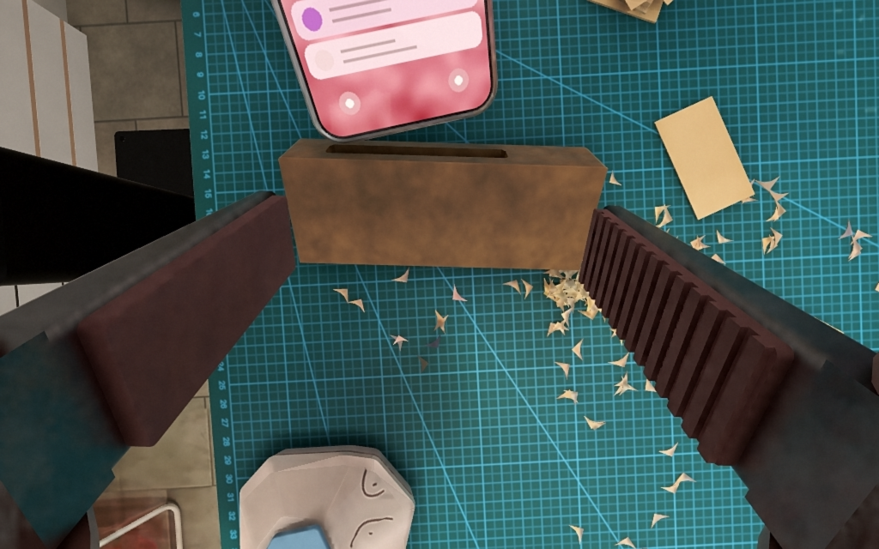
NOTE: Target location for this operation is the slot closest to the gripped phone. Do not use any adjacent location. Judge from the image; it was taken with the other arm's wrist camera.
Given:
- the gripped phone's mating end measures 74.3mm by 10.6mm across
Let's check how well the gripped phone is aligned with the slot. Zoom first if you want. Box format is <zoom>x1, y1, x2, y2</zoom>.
<zoom>160, 0, 530, 370</zoom>
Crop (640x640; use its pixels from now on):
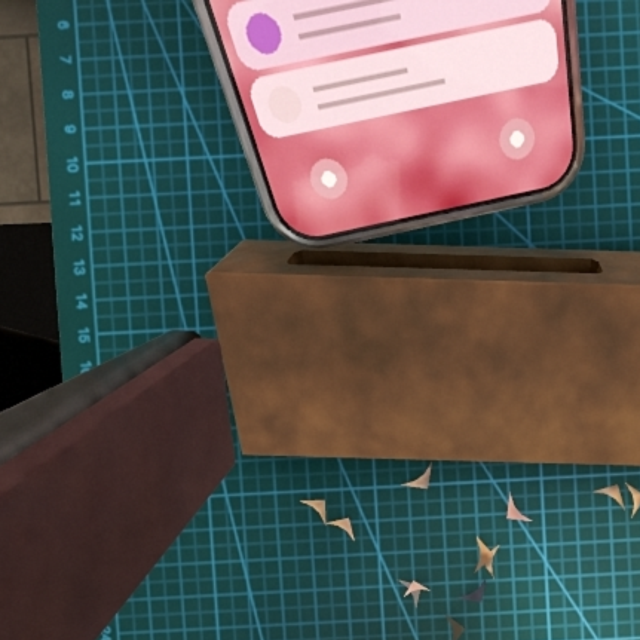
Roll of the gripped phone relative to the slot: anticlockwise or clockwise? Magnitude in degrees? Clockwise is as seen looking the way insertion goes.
anticlockwise, 10 deg
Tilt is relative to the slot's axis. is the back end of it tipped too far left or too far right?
left
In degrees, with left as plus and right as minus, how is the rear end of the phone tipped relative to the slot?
+11°
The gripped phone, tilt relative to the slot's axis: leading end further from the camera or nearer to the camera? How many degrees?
0 deg
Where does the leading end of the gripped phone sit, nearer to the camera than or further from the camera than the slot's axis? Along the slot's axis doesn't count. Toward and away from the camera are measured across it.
further
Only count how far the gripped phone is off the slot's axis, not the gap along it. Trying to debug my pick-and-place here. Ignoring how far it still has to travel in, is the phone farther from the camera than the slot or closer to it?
Farther
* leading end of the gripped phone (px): (433, 221)
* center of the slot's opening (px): (445, 261)
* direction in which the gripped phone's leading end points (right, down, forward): [0.16, 0.80, 0.57]
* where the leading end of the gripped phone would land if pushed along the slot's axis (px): (434, 258)
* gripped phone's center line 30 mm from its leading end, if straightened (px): (431, 76)
